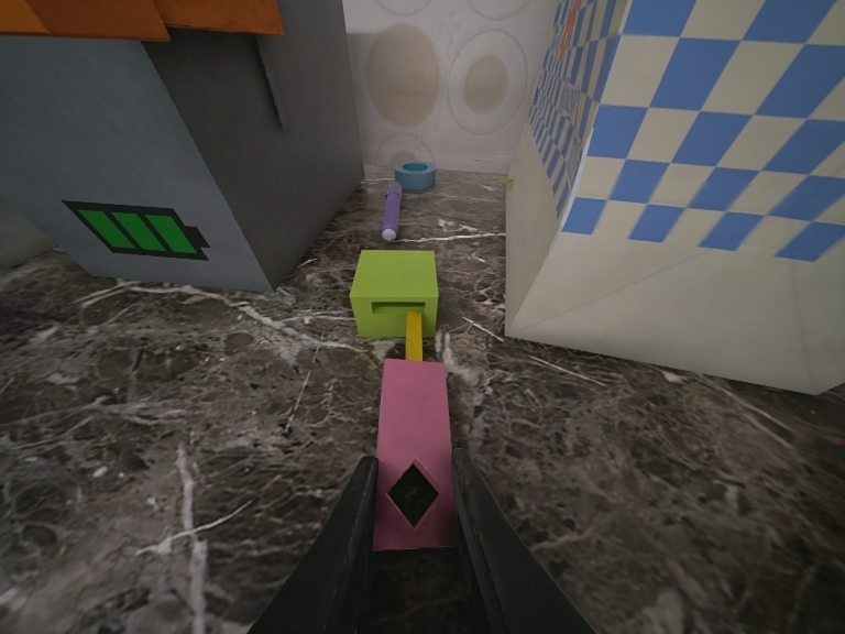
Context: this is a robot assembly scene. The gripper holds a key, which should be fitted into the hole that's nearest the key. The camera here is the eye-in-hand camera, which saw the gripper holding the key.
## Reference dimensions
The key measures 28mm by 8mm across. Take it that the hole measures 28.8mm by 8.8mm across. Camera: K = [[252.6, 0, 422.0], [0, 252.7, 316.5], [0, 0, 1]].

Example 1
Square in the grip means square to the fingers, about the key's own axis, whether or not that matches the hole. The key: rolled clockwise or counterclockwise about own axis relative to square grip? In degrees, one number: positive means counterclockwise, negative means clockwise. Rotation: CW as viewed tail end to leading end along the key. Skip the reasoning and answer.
-12
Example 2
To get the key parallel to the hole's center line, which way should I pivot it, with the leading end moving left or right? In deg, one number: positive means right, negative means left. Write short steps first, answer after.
Leading end at (413, 312)
50 mm back along its center line: (414, 404)
If it were straight, that would be at (413, 399)
The difference has a component of 1.0 px right
At about 2.4 px/mm, that's 1.0 / 2.4 = 0.4 mm
Its tail end leans asin(0.4 / 50) = 0° that way
Answer: 0
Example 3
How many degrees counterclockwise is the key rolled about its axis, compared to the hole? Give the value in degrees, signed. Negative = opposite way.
-11
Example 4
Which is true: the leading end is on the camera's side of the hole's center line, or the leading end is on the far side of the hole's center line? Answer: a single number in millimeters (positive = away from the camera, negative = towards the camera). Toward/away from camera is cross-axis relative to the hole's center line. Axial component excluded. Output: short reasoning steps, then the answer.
Leading end at (413, 312), hole at (398, 307)
Gap along the axis ≈ 0.8 mm
Pushed straight in, it lands at (413, 311)
Its miss has a component of 3.0 px away from the camera
Scale that way ≈ 1.31 px/mm
Offset = 3.0 / 1.31 = 2.3 mm
Answer: +2.3
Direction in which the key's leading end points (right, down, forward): [-0.02, -0.80, 0.61]
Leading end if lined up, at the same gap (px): (398, 309)
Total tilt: 6 degrees
